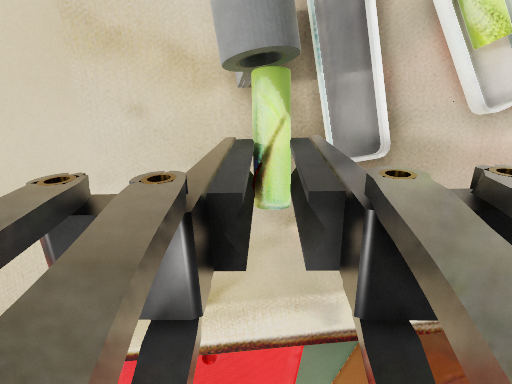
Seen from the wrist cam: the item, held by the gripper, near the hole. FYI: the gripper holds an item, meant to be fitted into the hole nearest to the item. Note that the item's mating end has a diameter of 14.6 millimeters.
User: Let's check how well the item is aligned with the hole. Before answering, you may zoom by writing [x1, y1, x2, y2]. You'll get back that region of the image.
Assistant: [140, 20, 330, 210]
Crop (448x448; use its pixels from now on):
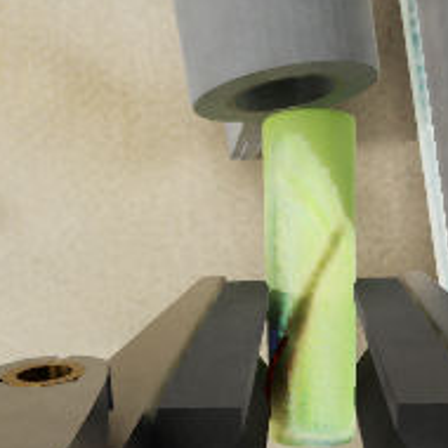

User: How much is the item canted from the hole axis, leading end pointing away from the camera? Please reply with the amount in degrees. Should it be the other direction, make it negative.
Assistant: 1

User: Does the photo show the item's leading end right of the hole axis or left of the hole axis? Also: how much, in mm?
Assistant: right, 3 mm

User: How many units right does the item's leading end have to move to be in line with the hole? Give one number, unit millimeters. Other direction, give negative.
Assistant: -3

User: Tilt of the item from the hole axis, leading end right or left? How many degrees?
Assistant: right, 8°

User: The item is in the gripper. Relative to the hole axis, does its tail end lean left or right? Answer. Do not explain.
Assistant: left

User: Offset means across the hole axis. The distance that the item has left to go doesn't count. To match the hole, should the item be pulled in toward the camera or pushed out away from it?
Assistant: Pulled in

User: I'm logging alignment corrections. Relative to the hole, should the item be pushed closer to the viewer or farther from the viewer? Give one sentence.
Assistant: It should be pushed closer to the viewer.

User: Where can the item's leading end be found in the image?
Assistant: (308,119)

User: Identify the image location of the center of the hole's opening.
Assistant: (285,94)

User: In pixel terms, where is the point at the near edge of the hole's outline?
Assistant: (282,79)

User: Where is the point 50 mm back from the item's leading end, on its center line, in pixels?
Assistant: (312,428)

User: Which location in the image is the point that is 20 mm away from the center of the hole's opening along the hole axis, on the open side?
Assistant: (305,228)

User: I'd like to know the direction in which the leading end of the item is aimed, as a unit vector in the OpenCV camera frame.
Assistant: [-0.02, -0.99, -0.15]

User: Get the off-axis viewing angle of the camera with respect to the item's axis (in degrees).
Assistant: 77°

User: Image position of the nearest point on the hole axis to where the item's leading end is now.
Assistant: (288,115)

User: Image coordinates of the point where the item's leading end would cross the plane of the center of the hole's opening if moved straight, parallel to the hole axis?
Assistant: (306,99)
